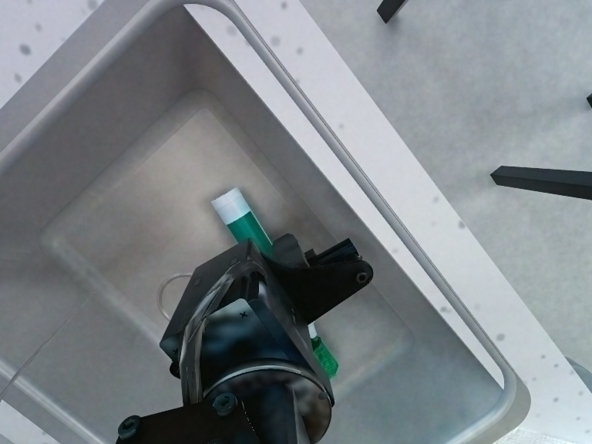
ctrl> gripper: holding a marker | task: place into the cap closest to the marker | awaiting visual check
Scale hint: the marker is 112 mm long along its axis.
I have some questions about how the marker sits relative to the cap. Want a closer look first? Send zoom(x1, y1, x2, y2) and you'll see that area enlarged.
zoom(260, 280, 360, 380)
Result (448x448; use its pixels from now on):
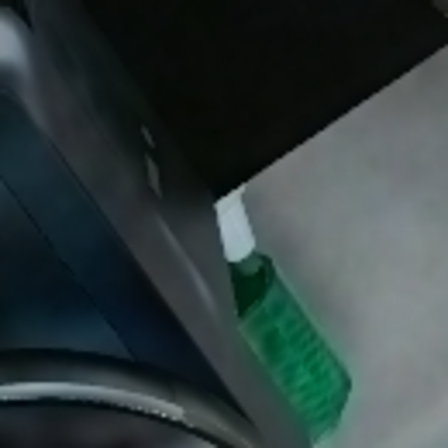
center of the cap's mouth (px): (226, 292)
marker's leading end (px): (252, 268)
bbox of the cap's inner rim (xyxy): [187, 257, 266, 330]
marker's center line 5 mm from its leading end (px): (235, 242)
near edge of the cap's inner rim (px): (241, 315)
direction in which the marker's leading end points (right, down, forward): [0.50, 0.84, 0.21]
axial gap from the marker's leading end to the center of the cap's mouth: 3 mm
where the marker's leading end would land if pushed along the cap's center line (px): (263, 285)
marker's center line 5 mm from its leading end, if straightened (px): (234, 243)
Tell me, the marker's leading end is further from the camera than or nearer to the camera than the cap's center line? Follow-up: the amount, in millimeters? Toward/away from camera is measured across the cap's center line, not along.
5 mm nearer
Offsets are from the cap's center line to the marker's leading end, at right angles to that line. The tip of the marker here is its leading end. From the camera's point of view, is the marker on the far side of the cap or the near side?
The near side
